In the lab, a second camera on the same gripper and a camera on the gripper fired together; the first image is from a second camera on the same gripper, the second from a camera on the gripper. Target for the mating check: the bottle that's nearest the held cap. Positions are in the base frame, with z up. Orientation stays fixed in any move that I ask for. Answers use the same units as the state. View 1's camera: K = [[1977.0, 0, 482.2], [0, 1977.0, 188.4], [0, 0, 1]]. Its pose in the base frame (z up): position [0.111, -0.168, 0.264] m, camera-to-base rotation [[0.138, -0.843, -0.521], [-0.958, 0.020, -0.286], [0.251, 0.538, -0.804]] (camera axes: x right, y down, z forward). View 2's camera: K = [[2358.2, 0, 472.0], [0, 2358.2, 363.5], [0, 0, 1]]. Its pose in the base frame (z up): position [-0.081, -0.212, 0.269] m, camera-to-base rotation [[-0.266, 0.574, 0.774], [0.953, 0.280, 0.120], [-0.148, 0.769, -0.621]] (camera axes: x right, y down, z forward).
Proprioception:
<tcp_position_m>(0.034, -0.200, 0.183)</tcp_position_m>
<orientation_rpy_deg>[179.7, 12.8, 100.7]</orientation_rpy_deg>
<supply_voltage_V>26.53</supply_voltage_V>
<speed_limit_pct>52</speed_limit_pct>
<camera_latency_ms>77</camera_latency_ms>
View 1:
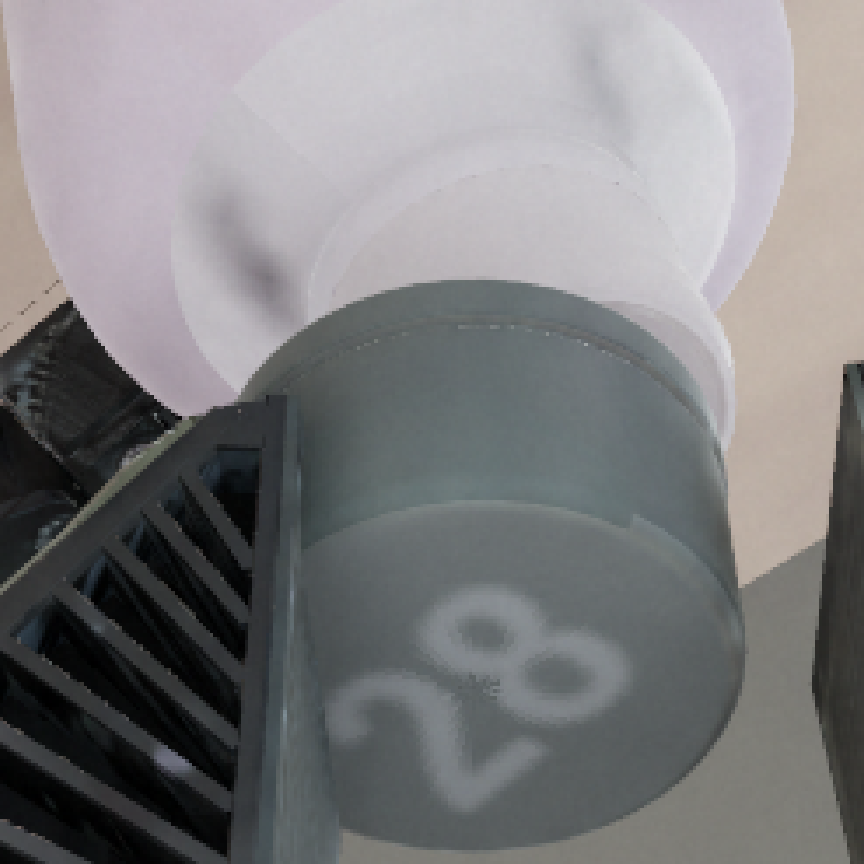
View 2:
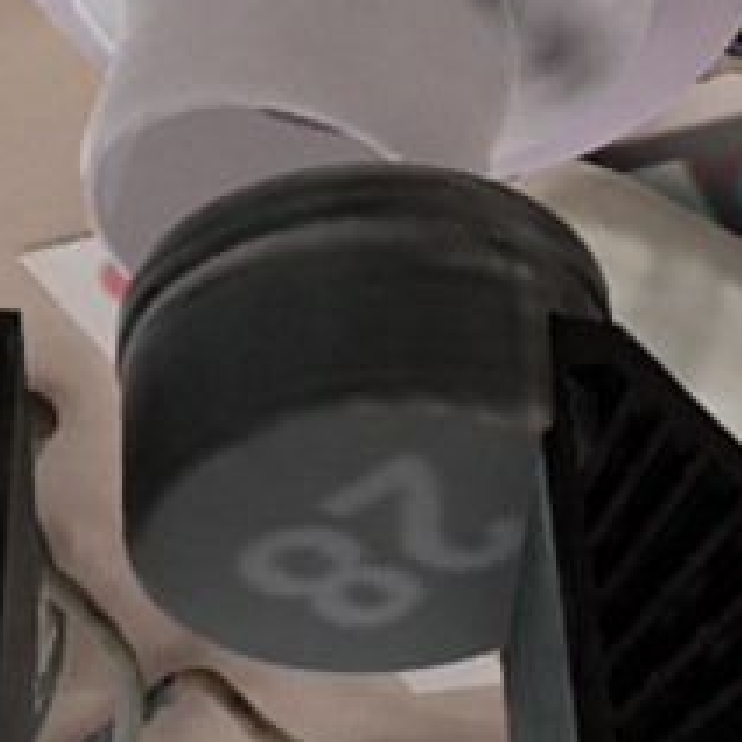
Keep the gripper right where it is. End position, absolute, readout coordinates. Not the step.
(0.034, -0.200, 0.183)
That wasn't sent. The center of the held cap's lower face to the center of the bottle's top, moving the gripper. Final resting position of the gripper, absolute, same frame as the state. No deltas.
(0.032, -0.207, 0.179)
